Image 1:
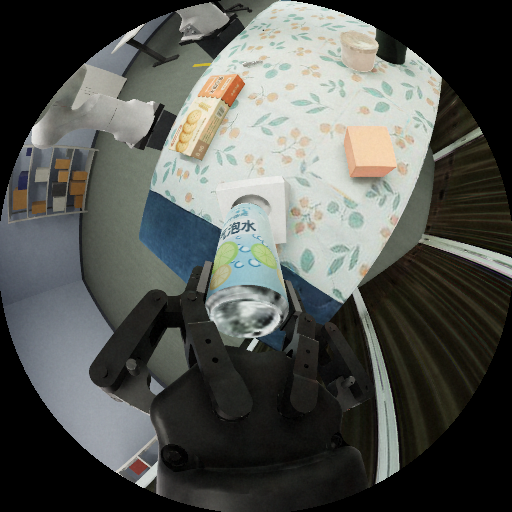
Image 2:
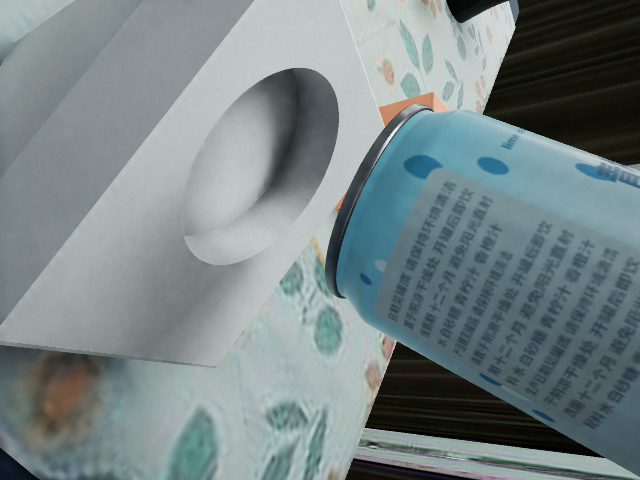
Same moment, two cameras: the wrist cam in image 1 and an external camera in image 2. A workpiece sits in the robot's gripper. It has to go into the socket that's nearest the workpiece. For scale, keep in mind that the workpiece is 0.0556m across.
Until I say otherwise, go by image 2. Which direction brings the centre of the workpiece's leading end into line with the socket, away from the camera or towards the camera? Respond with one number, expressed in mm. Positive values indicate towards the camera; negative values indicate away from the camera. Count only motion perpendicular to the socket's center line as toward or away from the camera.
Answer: -2.7

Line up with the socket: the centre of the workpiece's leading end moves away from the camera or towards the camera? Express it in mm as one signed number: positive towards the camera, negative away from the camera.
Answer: -2.7

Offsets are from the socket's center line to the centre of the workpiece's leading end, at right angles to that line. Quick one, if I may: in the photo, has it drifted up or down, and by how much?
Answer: Up, 9.4 mm

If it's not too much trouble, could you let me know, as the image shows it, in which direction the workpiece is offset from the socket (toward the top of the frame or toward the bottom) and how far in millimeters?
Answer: Toward the top of the frame, 9.4 mm

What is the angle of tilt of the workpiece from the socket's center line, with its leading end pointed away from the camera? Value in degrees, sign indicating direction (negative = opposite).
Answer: -3

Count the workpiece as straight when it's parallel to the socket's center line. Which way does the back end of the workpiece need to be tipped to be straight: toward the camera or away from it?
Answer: The back end needs to be tipped toward the camera.

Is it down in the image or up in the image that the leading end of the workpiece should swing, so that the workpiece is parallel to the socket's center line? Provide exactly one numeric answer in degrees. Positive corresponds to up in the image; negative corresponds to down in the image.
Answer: 7

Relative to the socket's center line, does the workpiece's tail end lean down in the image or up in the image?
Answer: Up
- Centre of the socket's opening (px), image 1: [251, 213]
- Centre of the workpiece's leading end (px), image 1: [246, 220]
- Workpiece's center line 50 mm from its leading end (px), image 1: [246, 241]
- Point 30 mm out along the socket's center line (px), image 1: [251, 224]
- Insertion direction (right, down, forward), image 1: [-0.02, -0.69, 0.72]
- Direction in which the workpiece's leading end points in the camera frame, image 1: [-0.04, -0.59, 0.81]
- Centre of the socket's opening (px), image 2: [269, 174]
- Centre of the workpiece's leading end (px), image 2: [380, 203]
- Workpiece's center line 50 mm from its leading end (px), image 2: [583, 296]
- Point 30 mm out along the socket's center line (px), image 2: [351, 228]
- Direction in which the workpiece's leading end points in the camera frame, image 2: [-0.83, -0.43, 0.35]
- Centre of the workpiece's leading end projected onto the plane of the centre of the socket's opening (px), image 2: [282, 142]
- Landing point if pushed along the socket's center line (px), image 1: [247, 208]
